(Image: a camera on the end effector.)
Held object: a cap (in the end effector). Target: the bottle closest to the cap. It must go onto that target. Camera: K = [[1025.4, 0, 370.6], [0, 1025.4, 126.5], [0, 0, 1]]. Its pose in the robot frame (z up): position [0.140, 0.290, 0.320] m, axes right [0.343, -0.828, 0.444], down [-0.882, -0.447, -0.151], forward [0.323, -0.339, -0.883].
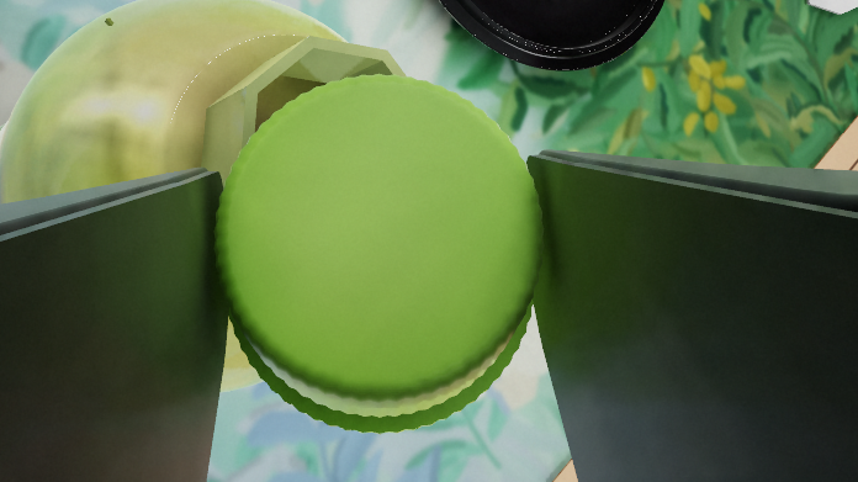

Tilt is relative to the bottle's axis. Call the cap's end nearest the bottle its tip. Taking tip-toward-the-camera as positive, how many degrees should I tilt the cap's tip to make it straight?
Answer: 25 degrees
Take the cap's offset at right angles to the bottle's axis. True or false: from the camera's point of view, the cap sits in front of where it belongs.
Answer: True
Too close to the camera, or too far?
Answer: Too close.
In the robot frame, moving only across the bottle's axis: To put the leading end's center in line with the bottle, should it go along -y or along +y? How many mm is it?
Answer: +y, 5 mm
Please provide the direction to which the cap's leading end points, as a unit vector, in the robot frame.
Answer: [0.01, -0.48, -0.88]
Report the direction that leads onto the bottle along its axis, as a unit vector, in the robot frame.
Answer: [0.00, 0.00, -1.00]
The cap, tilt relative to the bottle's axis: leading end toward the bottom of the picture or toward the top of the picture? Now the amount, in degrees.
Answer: Down, 15°
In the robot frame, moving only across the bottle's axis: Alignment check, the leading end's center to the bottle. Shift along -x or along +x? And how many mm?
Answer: +x, 14 mm
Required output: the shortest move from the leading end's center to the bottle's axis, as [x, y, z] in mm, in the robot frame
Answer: [14.1, 5.3, 0.0]
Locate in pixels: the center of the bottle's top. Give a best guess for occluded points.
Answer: x=343, y=144
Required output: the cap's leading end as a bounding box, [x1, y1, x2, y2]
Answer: [225, 123, 534, 434]
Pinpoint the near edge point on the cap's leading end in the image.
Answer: x=229, y=319
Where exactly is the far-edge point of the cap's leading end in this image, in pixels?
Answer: x=526, y=224
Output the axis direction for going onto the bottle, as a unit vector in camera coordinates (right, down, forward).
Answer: [-0.44, 0.15, 0.88]
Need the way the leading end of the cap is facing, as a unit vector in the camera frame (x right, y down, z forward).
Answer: [0.01, 0.33, 0.94]
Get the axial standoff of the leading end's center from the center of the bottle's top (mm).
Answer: 10 mm
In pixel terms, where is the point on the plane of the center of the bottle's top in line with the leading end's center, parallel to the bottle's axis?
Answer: x=339, y=273
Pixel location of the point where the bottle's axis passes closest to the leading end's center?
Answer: x=384, y=131
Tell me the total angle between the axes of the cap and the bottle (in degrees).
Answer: 29°
